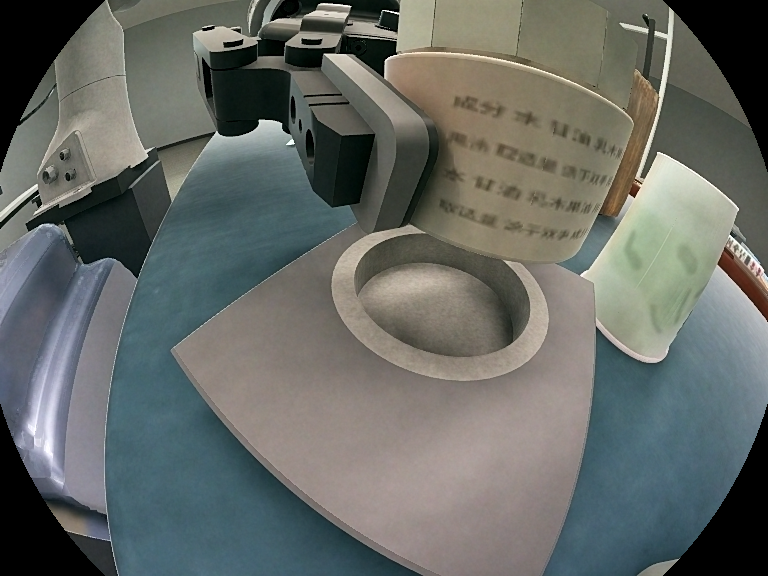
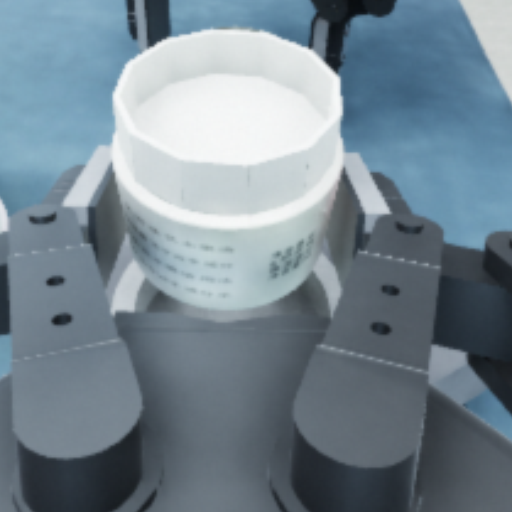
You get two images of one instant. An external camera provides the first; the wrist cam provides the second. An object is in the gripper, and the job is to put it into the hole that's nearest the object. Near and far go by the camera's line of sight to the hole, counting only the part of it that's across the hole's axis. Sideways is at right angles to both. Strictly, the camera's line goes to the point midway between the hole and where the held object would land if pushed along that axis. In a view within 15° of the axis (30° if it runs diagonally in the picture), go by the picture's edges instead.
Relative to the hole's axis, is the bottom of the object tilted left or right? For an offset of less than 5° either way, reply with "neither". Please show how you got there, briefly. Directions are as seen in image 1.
Bottom at (484, 205)
30 mm back along its center line: (511, 80)
If it were straight, that would be at (512, 80)
The difference has a component of 0.7 px left
At about 4.88 px/mm, that's 0.7 / 4.88 = 0.1 mm
Its back end leans asin(0.1 / 30) = 0° that way
Answer: neither
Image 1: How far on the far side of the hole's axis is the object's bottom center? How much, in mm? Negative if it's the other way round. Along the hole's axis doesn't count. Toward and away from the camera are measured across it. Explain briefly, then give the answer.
Image 1: bottom at (484, 205), hole at (446, 280)
Image 2: bottom at (226, 230), hole at (232, 307)
Let g be the gap along the axis, d the offset away from image 1's camera, and s the offset to the right in image 1
s ≈ 4.6 mm
In image 1 it looks 19.8 mm out along the axis: 0.79 g + 0.61 d - 0.02 s = 19.8
In image 2 it looks 18.5 mm out along the axis: 0.58 g - 0.55 d + 0.6 s = 18.5
Solving: g = 26.1 mm, d = -1.1 mm
Answer: -1.1
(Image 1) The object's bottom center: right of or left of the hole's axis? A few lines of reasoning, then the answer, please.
Bottom at (484, 205), hole at (446, 280)
Gap along the axis ≈ 26.1 mm
Pushed straight in, it lands at (460, 287)
Its miss has a component of 15.8 px right
Scale that way ≈ 3.4 px/mm
Offset = 15.8 / 3.4 = 4.6 mm
Answer: right
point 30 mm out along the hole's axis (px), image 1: (470, 183)
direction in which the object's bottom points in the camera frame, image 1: [-0.07, 0.75, 0.66]
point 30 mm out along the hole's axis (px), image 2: (235, 232)
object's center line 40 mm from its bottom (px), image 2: (228, 103)
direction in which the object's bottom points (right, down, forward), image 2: [-0.01, 0.78, 0.63]
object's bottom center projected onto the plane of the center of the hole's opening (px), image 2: (224, 293)
